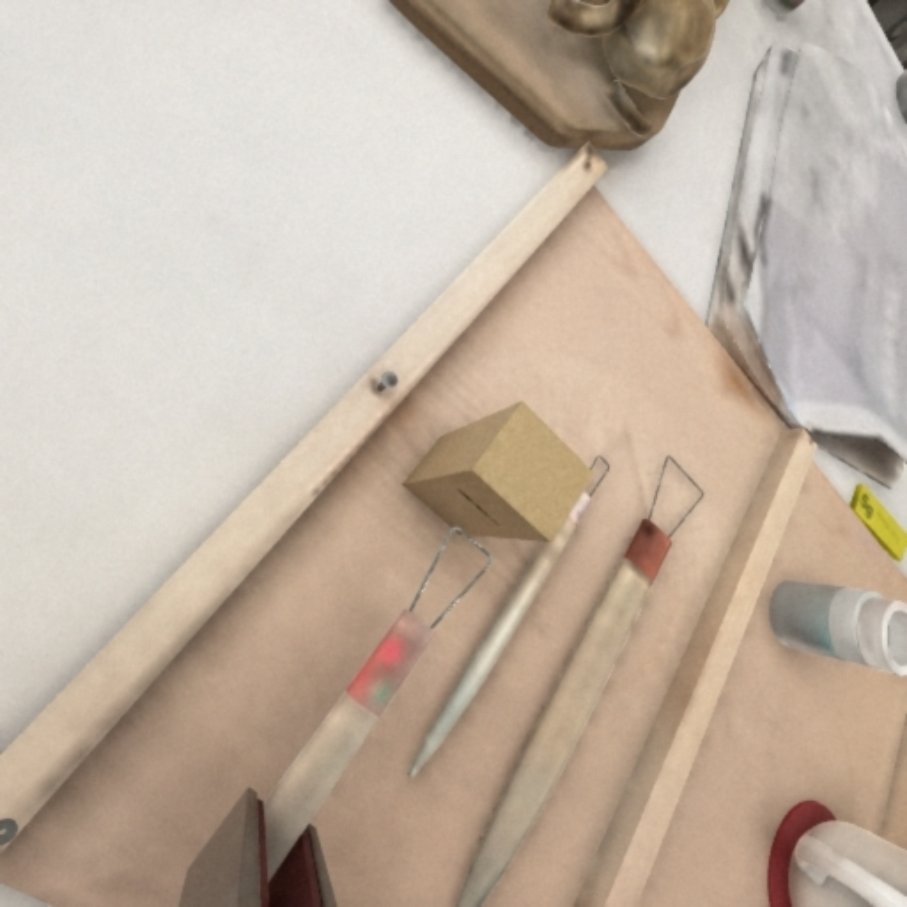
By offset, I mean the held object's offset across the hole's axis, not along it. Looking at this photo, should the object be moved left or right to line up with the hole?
It should be moved left.
